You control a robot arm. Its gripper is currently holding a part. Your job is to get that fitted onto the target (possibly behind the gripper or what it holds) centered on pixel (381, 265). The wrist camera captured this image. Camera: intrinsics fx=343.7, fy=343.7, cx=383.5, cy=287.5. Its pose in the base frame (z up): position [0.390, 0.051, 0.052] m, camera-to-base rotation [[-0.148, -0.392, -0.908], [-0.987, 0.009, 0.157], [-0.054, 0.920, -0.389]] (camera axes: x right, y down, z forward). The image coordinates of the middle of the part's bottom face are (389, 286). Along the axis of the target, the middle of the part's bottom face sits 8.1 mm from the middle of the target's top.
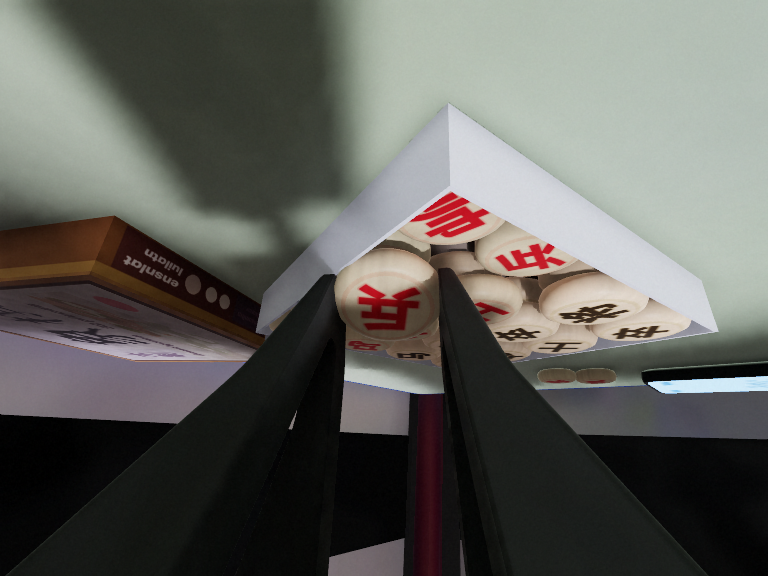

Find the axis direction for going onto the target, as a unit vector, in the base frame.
[0.00, 0.00, -1.00]
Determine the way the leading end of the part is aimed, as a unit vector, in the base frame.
[-0.44, 0.06, -0.89]
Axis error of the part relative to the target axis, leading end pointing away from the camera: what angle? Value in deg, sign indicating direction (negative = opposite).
26.6
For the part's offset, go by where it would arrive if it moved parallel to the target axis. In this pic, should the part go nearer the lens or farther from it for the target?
Farther
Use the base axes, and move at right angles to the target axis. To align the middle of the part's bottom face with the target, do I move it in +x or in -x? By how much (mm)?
-x, 4.1 mm
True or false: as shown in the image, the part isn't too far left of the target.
True
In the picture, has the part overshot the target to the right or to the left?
It has overshot to the right.
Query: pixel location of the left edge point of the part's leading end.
(339, 283)
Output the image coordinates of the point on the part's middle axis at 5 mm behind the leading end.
(388, 300)
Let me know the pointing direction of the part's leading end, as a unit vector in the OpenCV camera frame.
[0.06, -0.65, 0.76]
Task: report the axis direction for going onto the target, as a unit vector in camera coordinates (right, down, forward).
[0.05, -0.92, 0.39]
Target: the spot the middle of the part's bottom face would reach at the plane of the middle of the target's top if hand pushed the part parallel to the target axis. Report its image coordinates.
(390, 258)
